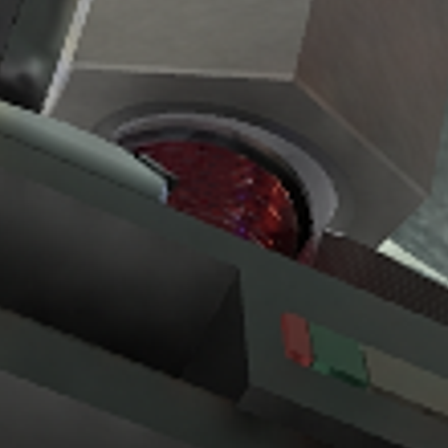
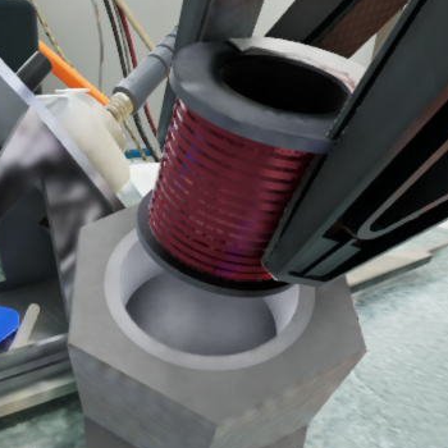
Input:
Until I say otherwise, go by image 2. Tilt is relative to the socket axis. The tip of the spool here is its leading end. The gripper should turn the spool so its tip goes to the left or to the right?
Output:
So the tip goes to the right.

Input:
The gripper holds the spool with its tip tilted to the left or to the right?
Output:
The tip is tilted to the left.

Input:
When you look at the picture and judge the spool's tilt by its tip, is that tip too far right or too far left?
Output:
The tip is too far left.

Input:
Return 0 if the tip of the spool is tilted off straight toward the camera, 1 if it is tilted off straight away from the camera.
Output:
0

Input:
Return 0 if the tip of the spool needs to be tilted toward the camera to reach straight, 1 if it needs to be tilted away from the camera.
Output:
1

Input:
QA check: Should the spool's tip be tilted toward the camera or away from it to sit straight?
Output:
The tip should be tilted 10° away from the camera.

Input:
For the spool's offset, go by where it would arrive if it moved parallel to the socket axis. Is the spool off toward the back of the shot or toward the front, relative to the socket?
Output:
Toward the back

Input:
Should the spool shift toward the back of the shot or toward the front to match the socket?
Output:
Toward the front

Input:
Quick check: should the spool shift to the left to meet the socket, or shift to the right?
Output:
It should shift to the left.
